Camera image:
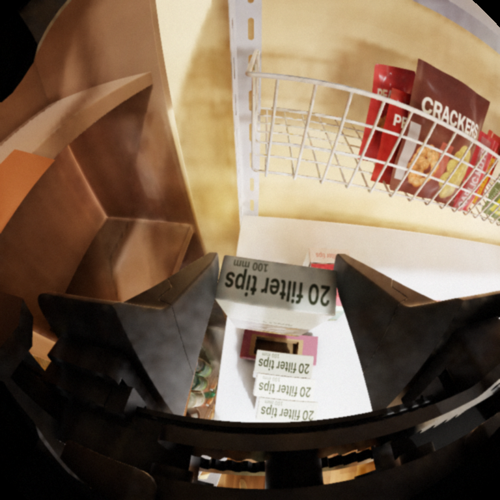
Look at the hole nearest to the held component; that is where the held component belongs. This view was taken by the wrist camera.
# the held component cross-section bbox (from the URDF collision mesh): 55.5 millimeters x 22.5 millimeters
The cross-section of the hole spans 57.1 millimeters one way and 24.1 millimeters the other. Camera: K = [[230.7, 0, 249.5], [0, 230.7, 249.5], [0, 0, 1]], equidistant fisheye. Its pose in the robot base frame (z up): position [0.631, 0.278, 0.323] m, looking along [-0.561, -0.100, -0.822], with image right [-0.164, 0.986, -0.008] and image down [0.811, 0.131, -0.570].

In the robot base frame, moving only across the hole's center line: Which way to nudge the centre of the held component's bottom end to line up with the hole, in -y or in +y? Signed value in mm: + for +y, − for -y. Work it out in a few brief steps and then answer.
Move right ≈ 17.4 mm, along [-0.16, 0.99, 0.00]
Move down in the image ≈ 4.7 mm, along [0.99, 0.16, 0.00]
y: 17.4 × 0.99 + 4.7 × 0.16 = 18.0 mm
So: 18.0

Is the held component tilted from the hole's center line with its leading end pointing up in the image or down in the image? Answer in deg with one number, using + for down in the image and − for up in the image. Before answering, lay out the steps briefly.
Leading end at (268,320)
50 mm back along its center line: (272,308)
If it were straight, that would be at (273,298)
The difference has a component of 9.8 px down in the image
At about 1.39 px/mm, that's 9.8 / 1.39 = 7.1 mm
Its top leans asin(7.1 / 50) = 8° that way, so its leading end points up in the image
So: -8

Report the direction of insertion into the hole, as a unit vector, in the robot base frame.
[0.00, 0.00, -1.00]

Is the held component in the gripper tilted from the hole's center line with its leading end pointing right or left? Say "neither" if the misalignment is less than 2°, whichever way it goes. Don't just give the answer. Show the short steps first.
Leading end at (268,320)
50 mm back along its center line: (272,308)
If it were straight, that would be at (273,298)
The difference has a component of 2.0 px left
At about 1.5 px/mm, that's 2.0 / 1.5 = 1.3 mm
Its top leans asin(1.3 / 50) = 1° that way, so its leading end points right
So: neither

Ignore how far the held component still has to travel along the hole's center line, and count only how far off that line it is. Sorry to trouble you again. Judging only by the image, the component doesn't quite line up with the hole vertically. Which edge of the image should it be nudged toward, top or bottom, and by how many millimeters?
Bottom, 4.7 mm

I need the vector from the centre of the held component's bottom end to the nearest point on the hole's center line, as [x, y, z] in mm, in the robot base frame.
[1.8, 18.0, 0.0]

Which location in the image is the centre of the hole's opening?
(276,347)

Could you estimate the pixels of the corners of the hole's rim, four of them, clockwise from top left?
(256,336), (298,341), (296,359), (253,353)

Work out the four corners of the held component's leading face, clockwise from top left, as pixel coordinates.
(239,302), (301,311), (298,337), (234,327)

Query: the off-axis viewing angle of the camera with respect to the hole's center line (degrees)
12

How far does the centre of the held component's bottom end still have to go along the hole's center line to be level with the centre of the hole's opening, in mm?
Can't tell exactly from nearly end-on: probably 94 to 126 mm. A side view would settle it.

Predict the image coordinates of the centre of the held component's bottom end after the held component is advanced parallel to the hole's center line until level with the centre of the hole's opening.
(263,344)
